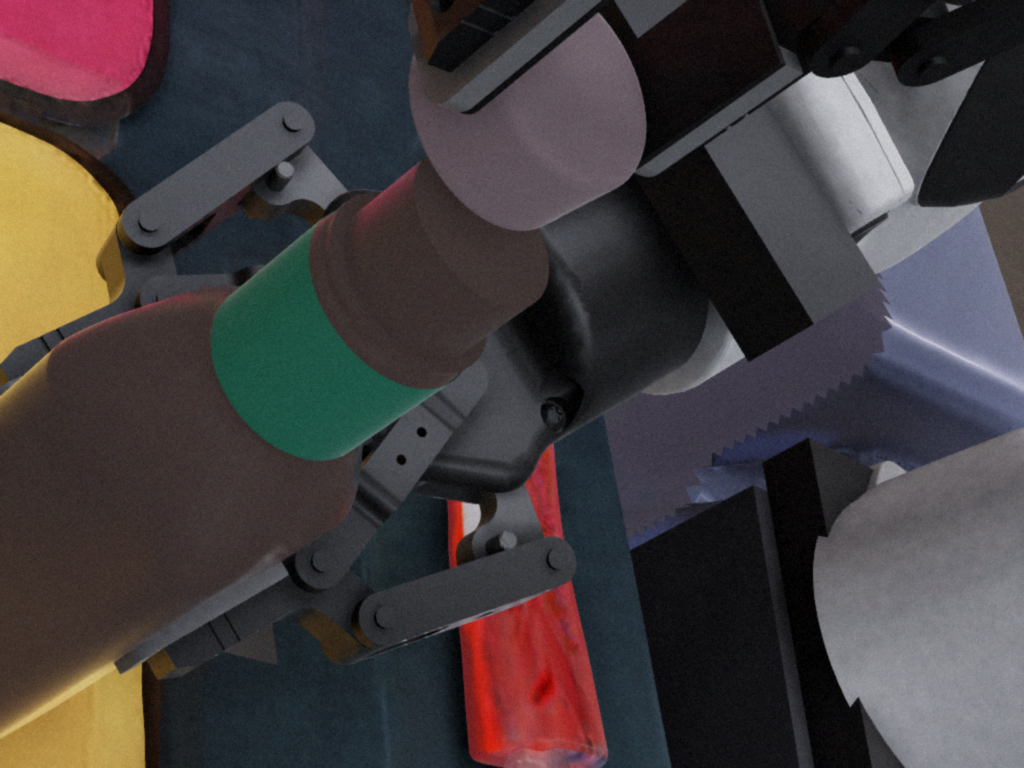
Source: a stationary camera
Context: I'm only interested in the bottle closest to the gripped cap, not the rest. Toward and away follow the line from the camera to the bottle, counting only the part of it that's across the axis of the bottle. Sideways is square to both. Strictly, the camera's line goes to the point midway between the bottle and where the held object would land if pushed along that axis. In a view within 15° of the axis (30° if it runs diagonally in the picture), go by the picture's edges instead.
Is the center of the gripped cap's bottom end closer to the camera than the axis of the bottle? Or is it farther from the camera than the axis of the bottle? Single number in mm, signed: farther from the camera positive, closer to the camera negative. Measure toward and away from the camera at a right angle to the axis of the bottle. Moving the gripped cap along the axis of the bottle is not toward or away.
+10.9
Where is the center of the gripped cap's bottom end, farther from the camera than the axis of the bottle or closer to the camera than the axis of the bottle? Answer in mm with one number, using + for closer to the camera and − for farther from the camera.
-10.9
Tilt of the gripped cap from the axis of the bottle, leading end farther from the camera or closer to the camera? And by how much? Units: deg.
farther, 6°
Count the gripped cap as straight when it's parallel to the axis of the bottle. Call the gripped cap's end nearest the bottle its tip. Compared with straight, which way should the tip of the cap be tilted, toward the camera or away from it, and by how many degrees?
Toward the camera, 6°
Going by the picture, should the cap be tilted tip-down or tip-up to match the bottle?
tip-down
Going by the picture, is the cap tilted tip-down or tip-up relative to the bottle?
tip-up
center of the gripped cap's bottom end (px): (491, 126)
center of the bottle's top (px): (484, 227)
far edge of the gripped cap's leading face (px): (545, 88)
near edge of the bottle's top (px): (443, 261)
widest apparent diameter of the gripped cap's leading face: 226 px
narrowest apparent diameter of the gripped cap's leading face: 137 px
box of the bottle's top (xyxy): [415, 149, 550, 306]
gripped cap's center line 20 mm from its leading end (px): (573, 80)
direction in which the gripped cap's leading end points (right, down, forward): [-0.70, 0.28, 0.66]
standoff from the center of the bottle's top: 6.9 mm
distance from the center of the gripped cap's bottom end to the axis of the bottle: 17.0 mm
